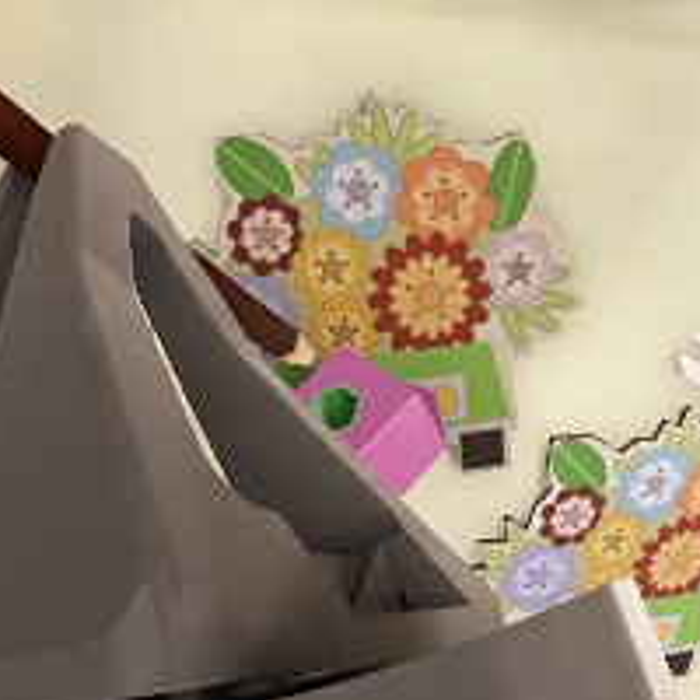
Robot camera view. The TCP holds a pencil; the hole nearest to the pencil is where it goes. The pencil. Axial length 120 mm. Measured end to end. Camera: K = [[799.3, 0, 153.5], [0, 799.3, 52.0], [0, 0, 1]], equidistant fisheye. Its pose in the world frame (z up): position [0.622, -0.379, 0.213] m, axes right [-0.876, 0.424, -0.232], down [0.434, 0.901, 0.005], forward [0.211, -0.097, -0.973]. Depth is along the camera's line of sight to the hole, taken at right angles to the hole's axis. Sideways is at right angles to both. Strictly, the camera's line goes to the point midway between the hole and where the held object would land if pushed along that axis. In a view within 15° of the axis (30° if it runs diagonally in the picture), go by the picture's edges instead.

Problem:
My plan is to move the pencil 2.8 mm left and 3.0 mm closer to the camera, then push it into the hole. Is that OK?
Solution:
Not yet. That move goes the wrong way. Tilt the pencil's back end 10° right and 3° farther from the camera, pivoting on its leading end. Shift the pencil 2.8 mm left and 3.0 mm farther from the camera. Then slide it straight in.

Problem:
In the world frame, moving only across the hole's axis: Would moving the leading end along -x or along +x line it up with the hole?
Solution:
+x

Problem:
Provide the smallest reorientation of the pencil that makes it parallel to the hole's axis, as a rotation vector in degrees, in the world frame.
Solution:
[6, -5, -7]

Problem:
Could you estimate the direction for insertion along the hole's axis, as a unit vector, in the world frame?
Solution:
[0.00, 0.82, -0.57]

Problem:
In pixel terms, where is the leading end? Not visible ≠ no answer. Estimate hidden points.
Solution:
(318,366)

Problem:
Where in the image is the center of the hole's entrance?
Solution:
(333,410)

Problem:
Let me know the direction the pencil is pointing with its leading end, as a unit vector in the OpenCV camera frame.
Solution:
[0.60, 0.61, 0.52]

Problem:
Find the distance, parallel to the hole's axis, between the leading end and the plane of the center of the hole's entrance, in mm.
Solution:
20.8 mm

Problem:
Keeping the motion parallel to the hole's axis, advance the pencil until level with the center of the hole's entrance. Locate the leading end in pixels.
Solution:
(351,411)

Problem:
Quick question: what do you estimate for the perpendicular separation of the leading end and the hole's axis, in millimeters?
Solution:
4.1
